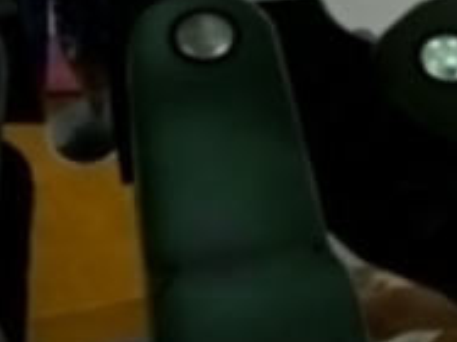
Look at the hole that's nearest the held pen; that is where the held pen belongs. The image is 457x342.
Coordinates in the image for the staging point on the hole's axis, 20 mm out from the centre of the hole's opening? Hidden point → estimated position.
(78, 76)
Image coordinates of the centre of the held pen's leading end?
(101, 113)
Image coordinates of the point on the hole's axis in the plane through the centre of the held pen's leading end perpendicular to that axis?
(84, 121)
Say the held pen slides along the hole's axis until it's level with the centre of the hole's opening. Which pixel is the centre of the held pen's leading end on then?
(102, 125)
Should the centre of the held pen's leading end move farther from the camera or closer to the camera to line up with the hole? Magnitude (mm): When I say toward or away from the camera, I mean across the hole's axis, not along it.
closer, 1 mm
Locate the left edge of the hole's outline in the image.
(49, 136)
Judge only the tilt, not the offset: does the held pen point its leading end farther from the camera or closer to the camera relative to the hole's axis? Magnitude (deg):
farther, 4.3°
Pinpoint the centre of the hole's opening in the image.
(85, 133)
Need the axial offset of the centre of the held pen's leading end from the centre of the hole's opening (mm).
5 mm
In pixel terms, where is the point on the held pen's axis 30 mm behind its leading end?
(92, 27)
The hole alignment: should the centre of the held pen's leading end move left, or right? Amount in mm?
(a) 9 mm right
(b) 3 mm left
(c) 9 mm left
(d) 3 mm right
b
